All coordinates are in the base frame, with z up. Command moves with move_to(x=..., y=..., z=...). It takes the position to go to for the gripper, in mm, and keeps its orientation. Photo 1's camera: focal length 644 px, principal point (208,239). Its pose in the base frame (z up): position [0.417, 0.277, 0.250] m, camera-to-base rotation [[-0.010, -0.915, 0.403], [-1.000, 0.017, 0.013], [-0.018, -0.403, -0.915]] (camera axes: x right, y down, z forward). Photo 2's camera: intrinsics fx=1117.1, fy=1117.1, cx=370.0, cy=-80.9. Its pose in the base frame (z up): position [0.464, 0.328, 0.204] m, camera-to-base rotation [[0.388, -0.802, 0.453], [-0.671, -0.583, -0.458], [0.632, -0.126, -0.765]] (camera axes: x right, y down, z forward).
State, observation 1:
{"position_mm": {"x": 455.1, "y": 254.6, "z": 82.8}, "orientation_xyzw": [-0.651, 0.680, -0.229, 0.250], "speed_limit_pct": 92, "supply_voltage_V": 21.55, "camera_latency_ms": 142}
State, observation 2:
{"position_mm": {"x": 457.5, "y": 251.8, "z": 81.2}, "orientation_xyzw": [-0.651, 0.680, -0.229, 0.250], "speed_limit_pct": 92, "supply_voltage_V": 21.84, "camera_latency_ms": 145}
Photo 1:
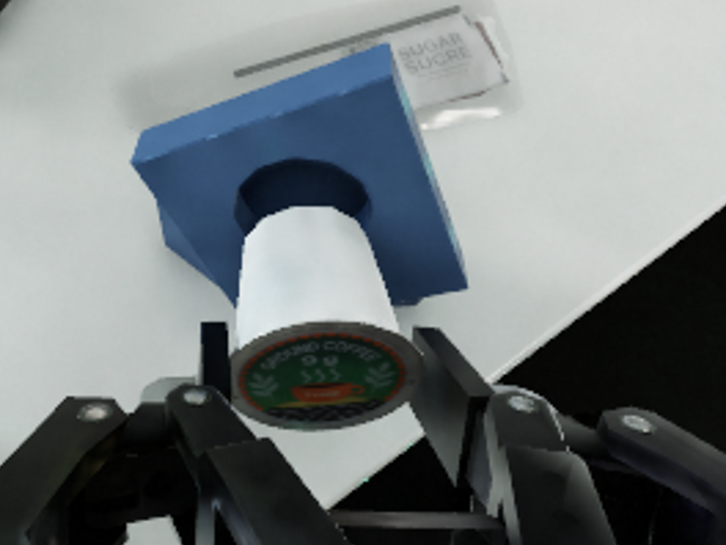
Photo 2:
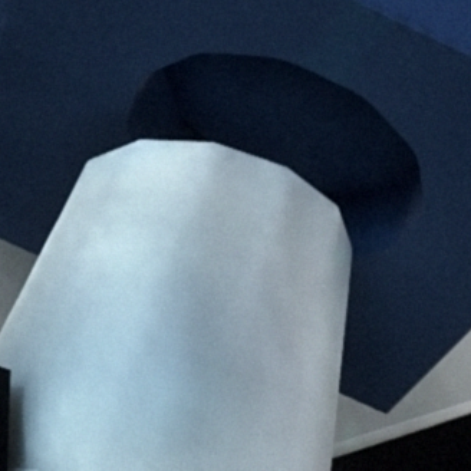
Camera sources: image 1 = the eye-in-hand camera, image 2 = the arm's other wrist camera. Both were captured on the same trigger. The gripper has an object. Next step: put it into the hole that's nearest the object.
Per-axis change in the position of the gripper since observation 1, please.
{"x": 2.4, "y": -2.8, "z": -1.6}
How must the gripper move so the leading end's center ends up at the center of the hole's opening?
move_to(x=464.7, y=253.3, z=91.2)
